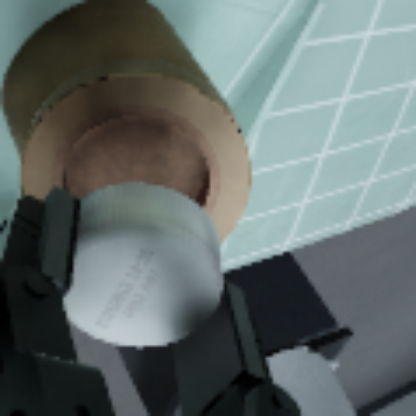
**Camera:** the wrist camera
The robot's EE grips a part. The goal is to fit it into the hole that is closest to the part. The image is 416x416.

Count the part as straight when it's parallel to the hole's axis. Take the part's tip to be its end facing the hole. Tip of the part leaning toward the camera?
Yes

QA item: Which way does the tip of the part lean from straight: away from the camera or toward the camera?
The tip leans 6° toward the camera.

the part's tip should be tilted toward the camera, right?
no

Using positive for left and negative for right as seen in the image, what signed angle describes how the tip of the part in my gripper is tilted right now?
-5°

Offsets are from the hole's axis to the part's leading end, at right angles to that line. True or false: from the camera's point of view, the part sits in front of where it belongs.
False

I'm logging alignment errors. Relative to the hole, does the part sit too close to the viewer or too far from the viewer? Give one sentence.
It sits too far from the viewer.

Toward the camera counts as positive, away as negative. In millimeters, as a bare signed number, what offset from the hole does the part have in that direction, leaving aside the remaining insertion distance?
-3.0
